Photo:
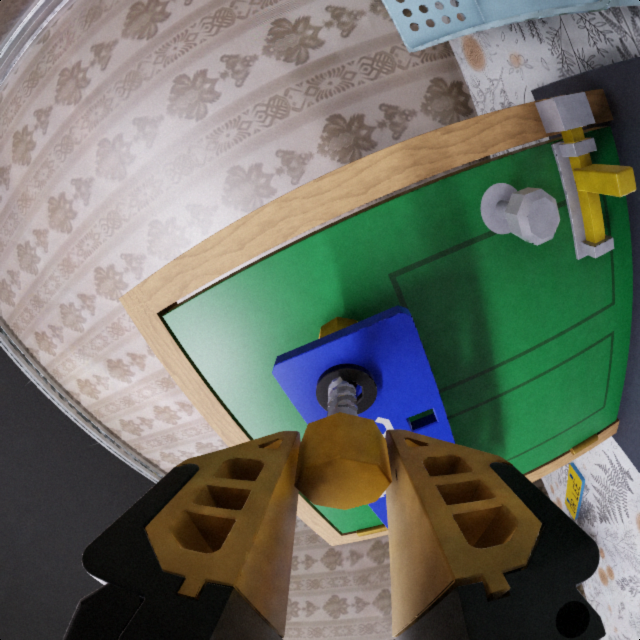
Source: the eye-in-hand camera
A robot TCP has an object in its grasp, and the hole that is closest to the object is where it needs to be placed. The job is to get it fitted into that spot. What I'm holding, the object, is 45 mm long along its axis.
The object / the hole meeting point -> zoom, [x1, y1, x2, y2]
[300, 300, 470, 470]
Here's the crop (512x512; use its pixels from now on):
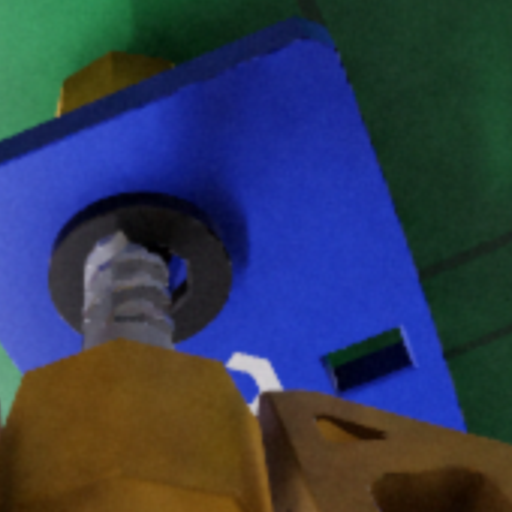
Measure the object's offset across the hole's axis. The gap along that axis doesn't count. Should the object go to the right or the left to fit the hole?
It should go to the right.
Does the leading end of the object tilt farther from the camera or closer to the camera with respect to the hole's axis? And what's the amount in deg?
0°
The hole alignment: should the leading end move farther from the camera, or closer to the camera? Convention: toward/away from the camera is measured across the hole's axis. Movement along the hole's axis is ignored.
farther
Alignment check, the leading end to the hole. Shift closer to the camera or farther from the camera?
farther
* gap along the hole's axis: 2.6 mm
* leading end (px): (126, 260)
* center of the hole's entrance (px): (140, 283)
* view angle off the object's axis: 37°
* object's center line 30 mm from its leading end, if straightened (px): (131, 440)
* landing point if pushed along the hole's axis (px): (126, 248)
